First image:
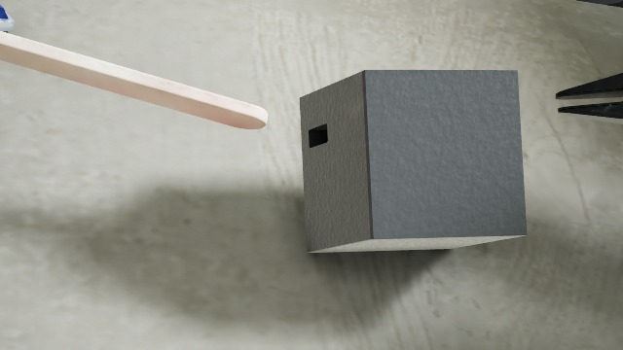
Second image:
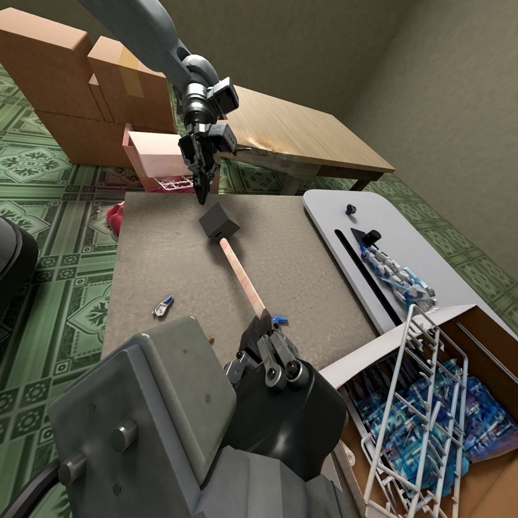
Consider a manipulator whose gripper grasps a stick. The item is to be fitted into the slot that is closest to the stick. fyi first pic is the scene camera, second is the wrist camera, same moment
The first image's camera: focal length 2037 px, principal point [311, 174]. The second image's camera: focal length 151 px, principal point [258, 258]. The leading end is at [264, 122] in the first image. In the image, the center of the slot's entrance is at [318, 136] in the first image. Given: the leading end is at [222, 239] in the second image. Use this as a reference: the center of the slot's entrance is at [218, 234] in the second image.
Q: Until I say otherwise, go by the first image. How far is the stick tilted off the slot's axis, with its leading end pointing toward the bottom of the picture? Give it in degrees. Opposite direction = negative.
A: 15
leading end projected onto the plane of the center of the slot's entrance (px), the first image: [321, 121]
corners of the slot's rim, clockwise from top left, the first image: [308, 130], [327, 123], [327, 141], [309, 148]
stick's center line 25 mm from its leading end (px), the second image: [226, 248]
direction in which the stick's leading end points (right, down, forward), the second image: [-0.47, -0.68, 0.57]
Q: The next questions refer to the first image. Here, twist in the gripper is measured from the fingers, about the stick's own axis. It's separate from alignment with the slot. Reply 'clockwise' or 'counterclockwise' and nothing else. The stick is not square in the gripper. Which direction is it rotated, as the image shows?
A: counterclockwise
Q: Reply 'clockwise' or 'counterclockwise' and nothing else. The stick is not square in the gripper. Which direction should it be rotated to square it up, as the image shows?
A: clockwise
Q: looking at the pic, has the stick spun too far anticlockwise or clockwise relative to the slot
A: anticlockwise
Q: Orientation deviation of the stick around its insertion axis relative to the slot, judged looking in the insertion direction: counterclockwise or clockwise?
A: counterclockwise
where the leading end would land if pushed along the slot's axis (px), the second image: [218, 232]
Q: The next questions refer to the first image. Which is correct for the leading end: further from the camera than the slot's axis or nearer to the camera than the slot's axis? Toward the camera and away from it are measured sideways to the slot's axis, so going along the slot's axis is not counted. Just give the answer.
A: nearer
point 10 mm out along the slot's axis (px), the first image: [284, 136]
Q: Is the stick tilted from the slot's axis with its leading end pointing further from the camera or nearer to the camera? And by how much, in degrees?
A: further, 3°
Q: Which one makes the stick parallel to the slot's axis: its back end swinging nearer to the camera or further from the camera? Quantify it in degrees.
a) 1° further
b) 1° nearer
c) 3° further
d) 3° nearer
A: c
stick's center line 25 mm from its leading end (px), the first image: [183, 98]
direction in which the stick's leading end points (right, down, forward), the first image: [0.89, 0.25, 0.38]
